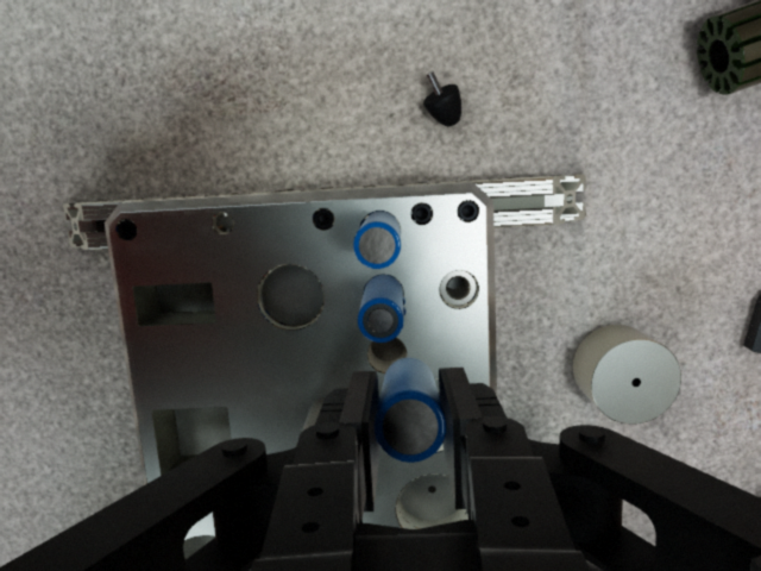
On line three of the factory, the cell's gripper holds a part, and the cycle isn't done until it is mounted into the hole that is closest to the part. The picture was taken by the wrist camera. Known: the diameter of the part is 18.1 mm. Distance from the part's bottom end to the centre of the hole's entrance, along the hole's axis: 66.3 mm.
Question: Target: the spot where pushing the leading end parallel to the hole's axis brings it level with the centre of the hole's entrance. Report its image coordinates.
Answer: [405, 331]
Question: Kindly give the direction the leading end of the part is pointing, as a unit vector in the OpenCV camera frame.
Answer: [0.05, 0.00, 1.00]
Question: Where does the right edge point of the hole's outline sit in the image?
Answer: [406, 354]
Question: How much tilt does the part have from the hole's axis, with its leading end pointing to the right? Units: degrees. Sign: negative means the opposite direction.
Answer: 1
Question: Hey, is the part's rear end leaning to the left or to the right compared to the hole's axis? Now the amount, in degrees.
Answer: left, 1°
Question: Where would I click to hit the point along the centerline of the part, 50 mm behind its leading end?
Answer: [409, 414]
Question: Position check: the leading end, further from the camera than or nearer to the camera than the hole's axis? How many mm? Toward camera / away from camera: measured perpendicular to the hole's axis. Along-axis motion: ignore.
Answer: nearer, 11.4 mm
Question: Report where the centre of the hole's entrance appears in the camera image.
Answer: [387, 354]
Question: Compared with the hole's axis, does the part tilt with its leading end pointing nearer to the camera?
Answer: no
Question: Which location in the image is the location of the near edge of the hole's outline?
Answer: [386, 335]
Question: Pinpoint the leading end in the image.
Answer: [409, 382]
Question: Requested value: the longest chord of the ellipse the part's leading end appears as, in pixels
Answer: 50 px
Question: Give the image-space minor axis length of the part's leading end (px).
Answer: 50 px
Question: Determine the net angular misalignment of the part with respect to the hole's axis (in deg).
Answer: 11°
